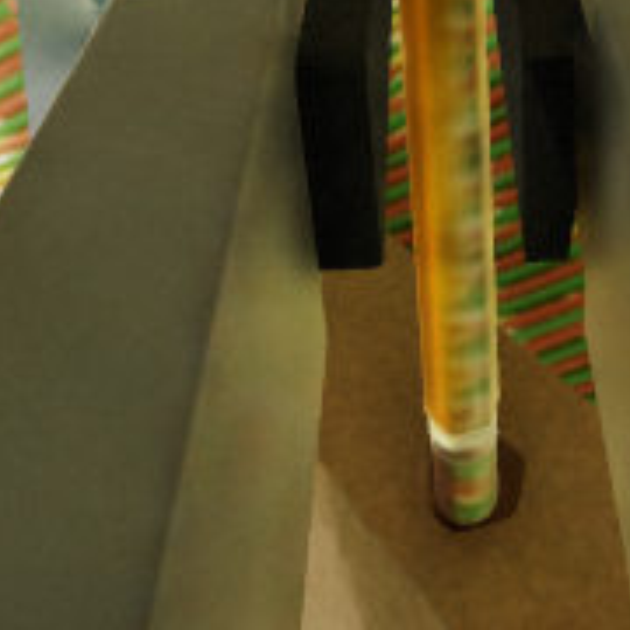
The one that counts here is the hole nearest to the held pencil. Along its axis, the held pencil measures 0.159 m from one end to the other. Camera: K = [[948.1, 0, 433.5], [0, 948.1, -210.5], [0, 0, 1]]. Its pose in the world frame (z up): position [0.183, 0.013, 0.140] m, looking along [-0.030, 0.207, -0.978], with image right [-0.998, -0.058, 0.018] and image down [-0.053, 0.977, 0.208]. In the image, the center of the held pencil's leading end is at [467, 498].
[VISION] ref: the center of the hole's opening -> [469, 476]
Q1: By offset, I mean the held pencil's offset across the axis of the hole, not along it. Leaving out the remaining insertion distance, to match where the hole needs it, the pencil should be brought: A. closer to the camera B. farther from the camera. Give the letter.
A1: B
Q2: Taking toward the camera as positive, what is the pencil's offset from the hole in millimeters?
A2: 4.3 mm
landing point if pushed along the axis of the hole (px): [467, 512]
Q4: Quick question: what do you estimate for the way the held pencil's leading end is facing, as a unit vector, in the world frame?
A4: [-0.11, 0.99, -0.10]
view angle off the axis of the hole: 42.0°
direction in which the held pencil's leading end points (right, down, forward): [0.05, 0.95, 0.30]
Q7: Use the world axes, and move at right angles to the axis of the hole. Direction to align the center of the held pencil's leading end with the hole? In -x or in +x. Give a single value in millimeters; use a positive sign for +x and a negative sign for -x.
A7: -0.5
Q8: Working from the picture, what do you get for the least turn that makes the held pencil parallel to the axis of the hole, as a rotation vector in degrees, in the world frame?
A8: [6, 1, 0]
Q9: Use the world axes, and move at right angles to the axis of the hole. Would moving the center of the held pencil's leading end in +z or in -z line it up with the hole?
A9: -z
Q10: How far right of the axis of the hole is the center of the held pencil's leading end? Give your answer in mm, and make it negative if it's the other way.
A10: -0.4
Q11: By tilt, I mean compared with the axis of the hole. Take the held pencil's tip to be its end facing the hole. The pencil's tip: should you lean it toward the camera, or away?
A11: toward
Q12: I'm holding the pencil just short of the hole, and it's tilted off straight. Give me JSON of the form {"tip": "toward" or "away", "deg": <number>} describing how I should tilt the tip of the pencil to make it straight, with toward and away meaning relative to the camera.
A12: {"tip": "toward", "deg": 5.6}
